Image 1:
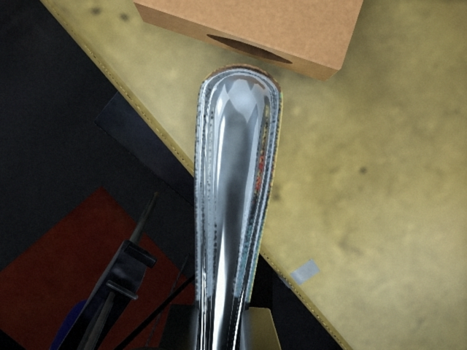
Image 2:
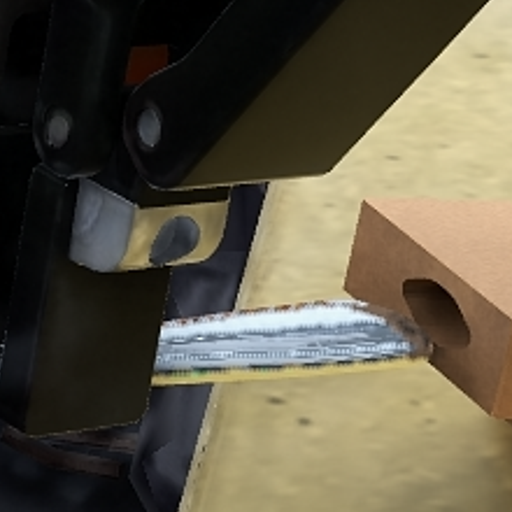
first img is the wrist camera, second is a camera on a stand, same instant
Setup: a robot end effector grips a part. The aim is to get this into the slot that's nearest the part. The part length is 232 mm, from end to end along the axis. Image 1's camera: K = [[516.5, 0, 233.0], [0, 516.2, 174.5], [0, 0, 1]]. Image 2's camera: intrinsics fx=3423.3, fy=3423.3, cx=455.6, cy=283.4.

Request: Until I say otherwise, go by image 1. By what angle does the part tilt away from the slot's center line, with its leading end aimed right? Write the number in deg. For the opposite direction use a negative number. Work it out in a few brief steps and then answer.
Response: Leading end at [244, 63]
50 mm back along its center line: [224, 266]
If it were straight, that would be at [181, 257]
The difference has a component of 44.2 px right
At about 4.07 px/mm, that's 44.2 / 4.07 = 10.9 mm
Its tail end leans asin(10.9 / 50) = 13° that way, so its leading end points left
Answer: -13
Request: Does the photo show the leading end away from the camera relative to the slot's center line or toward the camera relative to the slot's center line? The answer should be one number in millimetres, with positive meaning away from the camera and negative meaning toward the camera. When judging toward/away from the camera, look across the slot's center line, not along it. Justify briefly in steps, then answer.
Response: Image 1: leading end at [244, 63], slot at [249, 49]
Image 2: leading end at [413, 328], slot at [436, 313]
Let g be the gap along the axis, d the offset away from image 1's camera, and s the offset to the right in image 1
s ≈ -0.2 mm
In image 1 it looks 3.7 mm out along the axis: 0.97 g + 0.23 d = 3.7
In image 2 it looks 2.4 mm across the axis (down is positive): 0.92 d + 0.4 s = 2.4
Solving: g = 3.2 mm, d = 2.7 mm
Answer: 2.7
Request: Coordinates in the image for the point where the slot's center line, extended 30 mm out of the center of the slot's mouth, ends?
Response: [210, 168]
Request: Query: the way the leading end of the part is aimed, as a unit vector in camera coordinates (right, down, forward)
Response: [0.09, -1.00, 0.00]
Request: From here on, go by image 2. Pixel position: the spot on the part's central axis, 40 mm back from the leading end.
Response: [208, 349]
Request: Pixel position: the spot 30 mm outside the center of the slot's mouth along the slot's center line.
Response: [261, 311]
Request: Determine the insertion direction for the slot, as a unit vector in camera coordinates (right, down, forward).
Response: [0.85, 0.01, 0.52]
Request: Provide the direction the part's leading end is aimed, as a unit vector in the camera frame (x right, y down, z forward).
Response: [0.73, -0.07, 0.68]
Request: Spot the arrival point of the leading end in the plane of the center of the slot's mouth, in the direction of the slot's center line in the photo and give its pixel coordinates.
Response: [431, 328]
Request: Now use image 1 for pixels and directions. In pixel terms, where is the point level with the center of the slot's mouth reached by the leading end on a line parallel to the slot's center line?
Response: [248, 51]
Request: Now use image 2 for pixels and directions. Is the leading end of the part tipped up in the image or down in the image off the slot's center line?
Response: up
